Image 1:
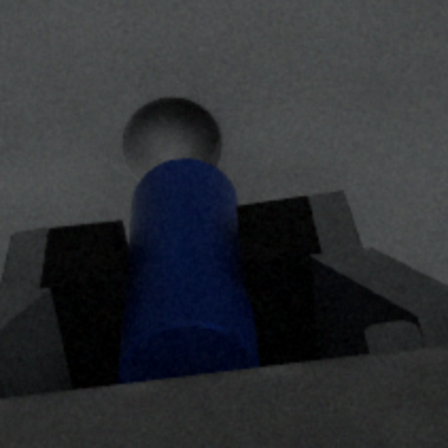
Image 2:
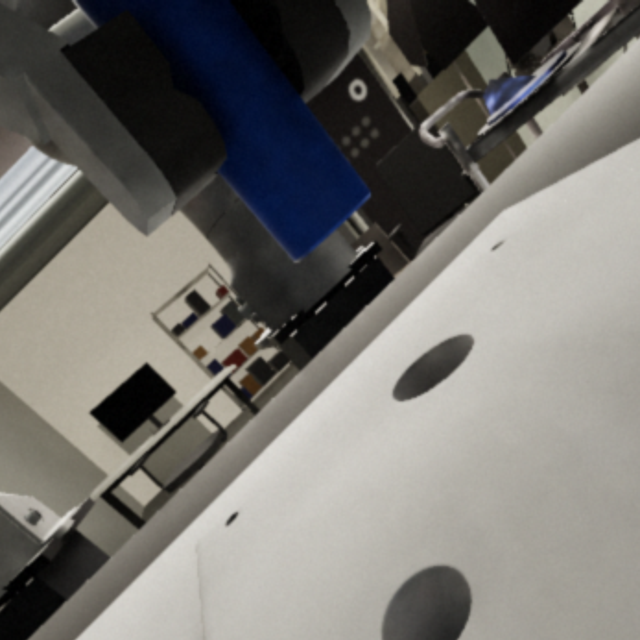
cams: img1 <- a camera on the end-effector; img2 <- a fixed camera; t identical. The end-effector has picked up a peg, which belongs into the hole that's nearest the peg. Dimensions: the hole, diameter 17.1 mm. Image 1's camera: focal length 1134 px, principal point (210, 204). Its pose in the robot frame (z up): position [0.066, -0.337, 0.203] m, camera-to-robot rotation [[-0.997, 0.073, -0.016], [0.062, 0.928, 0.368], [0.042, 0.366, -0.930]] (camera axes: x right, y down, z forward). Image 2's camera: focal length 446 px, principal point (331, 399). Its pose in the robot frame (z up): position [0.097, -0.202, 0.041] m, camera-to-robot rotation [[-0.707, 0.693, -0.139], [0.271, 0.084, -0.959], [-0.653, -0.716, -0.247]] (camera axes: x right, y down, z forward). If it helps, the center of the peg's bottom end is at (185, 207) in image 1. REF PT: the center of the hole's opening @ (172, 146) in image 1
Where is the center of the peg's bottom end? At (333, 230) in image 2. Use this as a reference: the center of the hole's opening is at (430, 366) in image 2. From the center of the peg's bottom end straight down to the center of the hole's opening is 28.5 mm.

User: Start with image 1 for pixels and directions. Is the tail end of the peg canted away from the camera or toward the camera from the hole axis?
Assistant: Away

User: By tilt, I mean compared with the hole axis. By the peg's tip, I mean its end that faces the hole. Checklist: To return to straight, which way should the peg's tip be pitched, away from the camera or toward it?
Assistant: The tip should be pitched 2° away from the camera.

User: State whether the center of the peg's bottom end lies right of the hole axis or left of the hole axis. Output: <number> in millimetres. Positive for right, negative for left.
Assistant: 1.7

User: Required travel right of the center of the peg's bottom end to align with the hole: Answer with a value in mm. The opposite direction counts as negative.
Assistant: -1.7

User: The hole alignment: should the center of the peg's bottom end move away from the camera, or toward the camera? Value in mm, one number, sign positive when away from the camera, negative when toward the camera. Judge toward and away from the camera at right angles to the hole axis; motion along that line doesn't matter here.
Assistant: -0.3

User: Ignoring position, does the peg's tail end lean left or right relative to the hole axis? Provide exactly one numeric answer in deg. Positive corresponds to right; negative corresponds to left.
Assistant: -1

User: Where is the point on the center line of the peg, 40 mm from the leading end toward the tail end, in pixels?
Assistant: (189, 344)

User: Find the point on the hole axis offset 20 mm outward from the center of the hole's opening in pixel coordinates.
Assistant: (173, 186)

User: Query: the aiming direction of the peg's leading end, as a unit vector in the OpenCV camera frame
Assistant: [-0.03, -0.40, 0.91]

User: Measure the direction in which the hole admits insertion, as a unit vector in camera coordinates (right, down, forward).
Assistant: [-0.04, -0.37, 0.93]

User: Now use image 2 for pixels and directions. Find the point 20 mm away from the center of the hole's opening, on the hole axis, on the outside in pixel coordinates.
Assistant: (359, 278)

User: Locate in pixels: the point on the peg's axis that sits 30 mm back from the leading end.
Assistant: (197, 58)

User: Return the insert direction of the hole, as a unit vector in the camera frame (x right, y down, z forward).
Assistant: [0.65, 0.72, 0.25]

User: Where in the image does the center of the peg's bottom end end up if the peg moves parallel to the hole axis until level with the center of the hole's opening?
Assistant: (438, 360)

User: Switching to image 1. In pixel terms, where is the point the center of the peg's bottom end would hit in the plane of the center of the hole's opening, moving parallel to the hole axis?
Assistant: (181, 147)

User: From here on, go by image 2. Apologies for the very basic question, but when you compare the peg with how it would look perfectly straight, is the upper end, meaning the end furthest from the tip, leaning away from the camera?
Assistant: No
